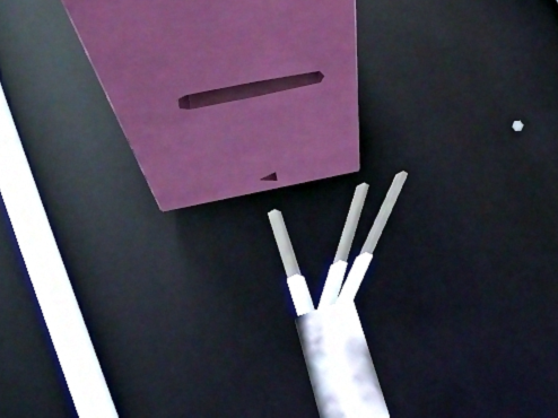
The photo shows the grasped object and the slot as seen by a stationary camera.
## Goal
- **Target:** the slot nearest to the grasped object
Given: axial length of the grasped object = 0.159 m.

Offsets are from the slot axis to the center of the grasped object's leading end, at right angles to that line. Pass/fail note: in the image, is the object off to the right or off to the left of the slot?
Off to the right

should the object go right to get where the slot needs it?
no

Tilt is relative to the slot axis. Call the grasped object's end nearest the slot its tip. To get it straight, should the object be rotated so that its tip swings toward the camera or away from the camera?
Toward the camera

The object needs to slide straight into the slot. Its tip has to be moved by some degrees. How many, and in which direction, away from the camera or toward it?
13 degrees, toward the camera.

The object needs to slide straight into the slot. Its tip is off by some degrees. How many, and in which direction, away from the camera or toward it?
13 degrees, away from the camera.

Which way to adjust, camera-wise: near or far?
Far.

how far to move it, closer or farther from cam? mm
farther, 4.3 mm

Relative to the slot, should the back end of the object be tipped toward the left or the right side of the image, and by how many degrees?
Toward the left side, 5 degrees
